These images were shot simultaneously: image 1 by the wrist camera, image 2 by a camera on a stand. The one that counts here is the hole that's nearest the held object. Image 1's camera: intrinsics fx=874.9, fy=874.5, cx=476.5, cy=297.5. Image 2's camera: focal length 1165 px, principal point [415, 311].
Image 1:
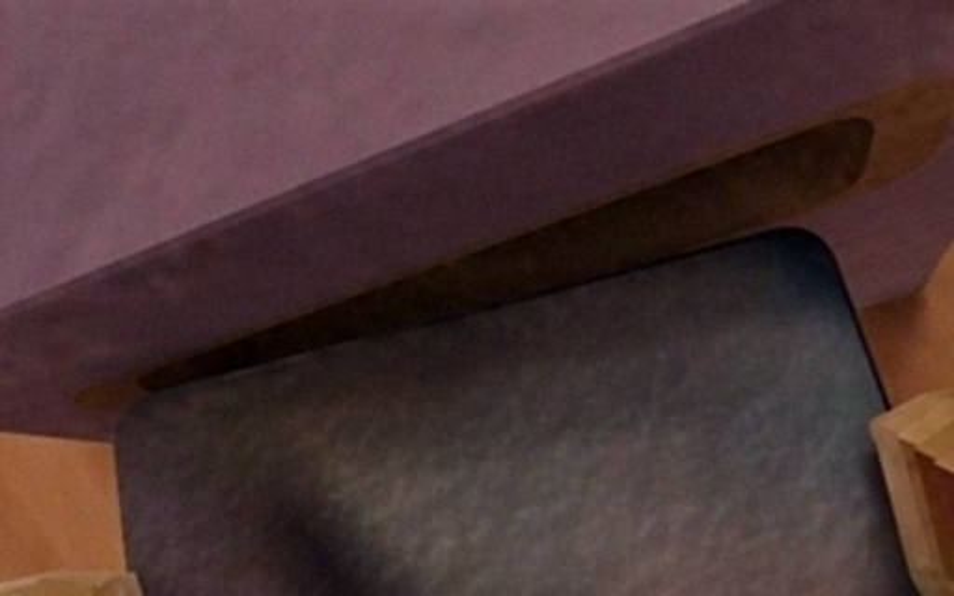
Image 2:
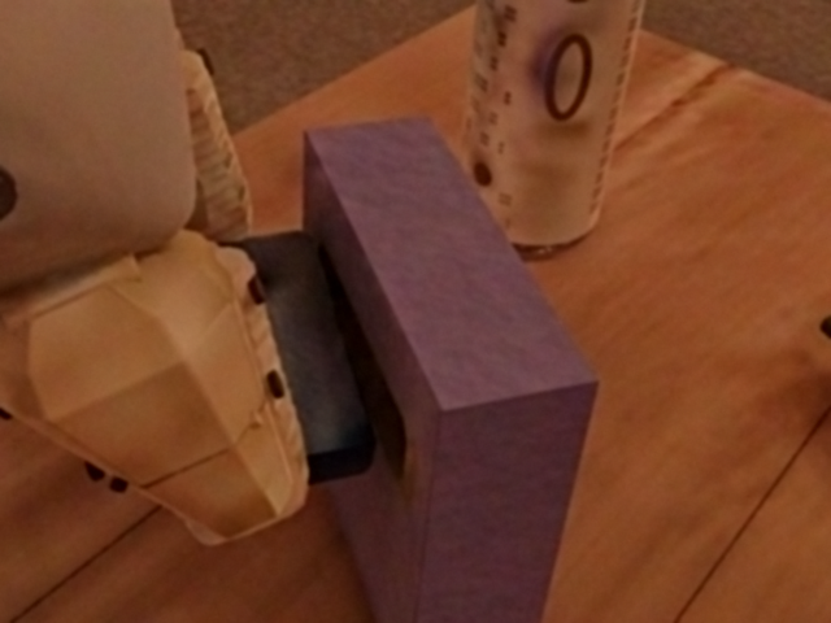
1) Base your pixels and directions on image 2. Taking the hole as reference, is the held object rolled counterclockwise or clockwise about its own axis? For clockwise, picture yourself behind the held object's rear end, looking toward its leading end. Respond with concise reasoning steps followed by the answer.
Across its leading end, its midline runs from [311, 244] to [378, 456]
Matched to the hole, that would run from [310, 261] to [379, 439]
So it's rolled about 11° clockwise
Answer: clockwise

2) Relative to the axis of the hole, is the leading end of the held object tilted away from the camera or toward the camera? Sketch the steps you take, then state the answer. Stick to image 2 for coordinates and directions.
Leading end at [342, 343]
10 mm back along its center line: [307, 349]
If it were straight, that would be at [308, 349]
The difference has a component of 0.3 px away from the camera
At about 0.71 px/mm, that's 0.3 / 0.71 = 0.4 mm
Its rear end leans asin(0.4 / 10) = 2° that way, so its leading end points toward the camera
Answer: toward

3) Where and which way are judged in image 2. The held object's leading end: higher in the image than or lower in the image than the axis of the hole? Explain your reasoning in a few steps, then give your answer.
Leading end at [342, 343], hole at [357, 353]
Gap along the axis ≈ 3.3 mm
Pushed straight in, it lands at [353, 341]
Its miss has a component of 12.3 px up in the image
Scale that way ≈ 3.51 px/mm
Offset = 12.3 / 3.51 = 3.5 mm
Answer: higher

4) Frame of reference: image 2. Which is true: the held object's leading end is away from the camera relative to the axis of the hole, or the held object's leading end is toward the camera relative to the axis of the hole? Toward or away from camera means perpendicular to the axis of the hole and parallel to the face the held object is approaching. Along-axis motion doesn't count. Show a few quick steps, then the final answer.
Image 2: leading end at [342, 343], hole at [357, 353]
Image 1: leading end at [461, 322], hole at [488, 286]
Let g be the gap along the axis, d the offset away from image 2's camera, and s the offset downward in image 2
s ≈ -3.5 mm
In image 2 it looks 3.7 mm out along the axis: 0.97 g + 0.24 d = 3.7
In image 1 it looks -4.1 mm across the axis (right is positive): -0.54 d + 0.84 s = -4.1
Solving: g = 3.3 mm, d = 2.1 mm
Answer: away

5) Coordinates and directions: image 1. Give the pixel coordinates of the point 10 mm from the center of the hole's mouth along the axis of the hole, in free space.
[511, 369]

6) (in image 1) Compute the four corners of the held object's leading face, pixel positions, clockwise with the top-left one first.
[108, 397], [812, 210], [784, 254], [173, 414]

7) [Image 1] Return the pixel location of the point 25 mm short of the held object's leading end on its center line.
[513, 545]

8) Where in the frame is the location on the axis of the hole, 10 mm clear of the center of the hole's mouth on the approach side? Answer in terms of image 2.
[323, 359]

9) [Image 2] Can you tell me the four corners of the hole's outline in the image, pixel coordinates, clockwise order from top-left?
[318, 232], [408, 430], [401, 491], [317, 291]

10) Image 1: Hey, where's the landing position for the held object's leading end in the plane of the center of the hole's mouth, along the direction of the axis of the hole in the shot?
[454, 295]

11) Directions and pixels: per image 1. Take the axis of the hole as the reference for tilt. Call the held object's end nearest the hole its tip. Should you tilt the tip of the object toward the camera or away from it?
away

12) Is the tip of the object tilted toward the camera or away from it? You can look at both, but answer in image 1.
toward
